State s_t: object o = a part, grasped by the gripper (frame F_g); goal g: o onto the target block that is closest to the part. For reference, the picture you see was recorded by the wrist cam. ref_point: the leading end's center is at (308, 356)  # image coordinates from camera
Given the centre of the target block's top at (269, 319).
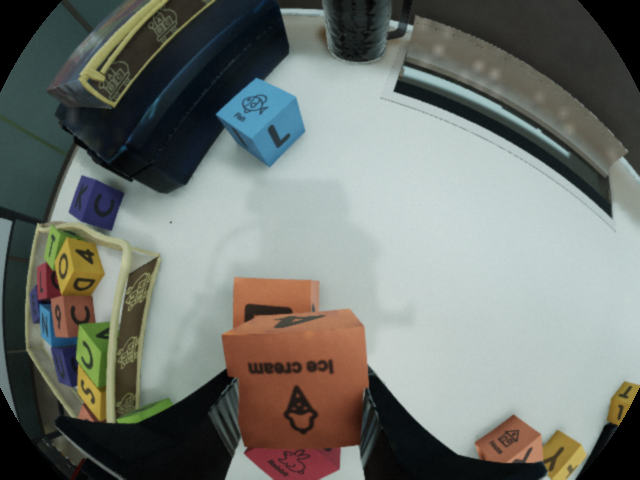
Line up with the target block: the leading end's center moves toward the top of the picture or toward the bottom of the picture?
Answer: up
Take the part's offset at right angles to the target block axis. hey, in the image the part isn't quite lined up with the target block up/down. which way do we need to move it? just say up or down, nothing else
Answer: up
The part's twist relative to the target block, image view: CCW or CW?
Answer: CCW
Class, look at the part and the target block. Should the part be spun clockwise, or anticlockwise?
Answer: clockwise
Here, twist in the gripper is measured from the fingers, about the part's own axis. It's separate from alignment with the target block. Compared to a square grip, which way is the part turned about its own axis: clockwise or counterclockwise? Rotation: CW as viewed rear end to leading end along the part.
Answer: counterclockwise
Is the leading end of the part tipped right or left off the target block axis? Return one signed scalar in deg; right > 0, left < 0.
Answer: -4
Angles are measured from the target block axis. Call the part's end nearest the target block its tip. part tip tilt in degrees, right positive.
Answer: -4
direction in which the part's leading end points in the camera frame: [0.02, 0.16, 0.99]
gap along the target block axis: 13 mm
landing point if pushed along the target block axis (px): (311, 350)
